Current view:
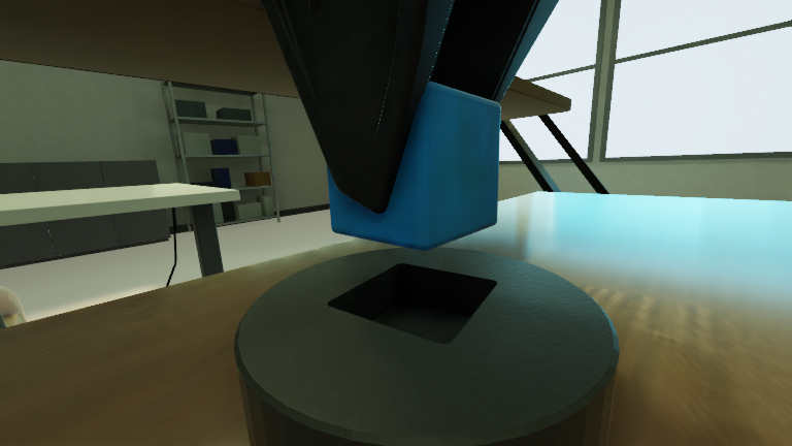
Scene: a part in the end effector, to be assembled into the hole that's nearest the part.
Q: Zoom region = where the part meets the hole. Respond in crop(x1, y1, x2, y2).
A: crop(200, 60, 580, 440)
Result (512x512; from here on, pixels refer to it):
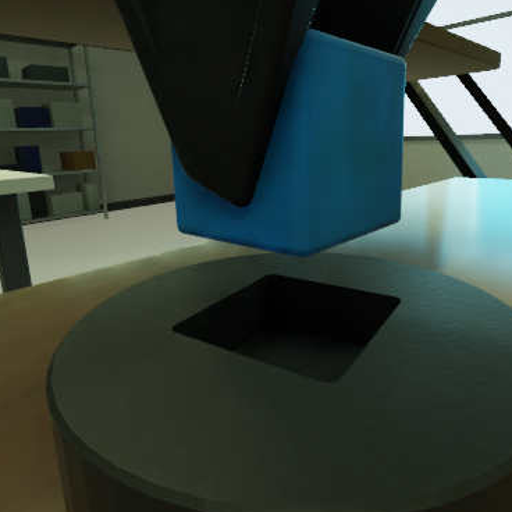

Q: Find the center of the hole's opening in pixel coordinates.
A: (292, 312)

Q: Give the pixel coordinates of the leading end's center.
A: (290, 228)

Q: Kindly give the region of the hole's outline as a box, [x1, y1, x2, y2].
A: [166, 273, 404, 386]

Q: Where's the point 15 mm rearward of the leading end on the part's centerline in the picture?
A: (288, 142)

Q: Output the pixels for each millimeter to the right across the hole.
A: 5.1

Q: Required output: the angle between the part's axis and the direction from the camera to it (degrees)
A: 78 degrees

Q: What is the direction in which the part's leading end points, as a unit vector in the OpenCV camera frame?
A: [0.03, 0.98, 0.19]

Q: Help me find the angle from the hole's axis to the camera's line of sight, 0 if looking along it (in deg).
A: 65 degrees

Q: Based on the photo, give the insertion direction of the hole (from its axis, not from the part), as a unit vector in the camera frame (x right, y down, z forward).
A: [0.04, 0.98, 0.20]

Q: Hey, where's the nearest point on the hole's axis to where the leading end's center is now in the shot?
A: (290, 224)

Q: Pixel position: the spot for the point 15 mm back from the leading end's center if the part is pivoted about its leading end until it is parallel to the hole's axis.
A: (288, 142)

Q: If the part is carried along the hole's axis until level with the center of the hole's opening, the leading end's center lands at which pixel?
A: (293, 320)

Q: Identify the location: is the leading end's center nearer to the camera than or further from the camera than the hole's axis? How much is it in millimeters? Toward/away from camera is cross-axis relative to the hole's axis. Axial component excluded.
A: Nearer, 3.1 mm

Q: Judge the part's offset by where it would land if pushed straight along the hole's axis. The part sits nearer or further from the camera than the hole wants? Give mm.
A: Nearer, 3.1 mm.

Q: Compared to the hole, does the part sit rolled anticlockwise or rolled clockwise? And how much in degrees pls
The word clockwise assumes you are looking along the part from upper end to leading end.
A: Clockwise, 9 degrees

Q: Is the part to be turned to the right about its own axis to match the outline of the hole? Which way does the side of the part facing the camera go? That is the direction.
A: Yes

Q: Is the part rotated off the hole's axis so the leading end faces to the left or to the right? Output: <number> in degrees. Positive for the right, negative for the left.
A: 0
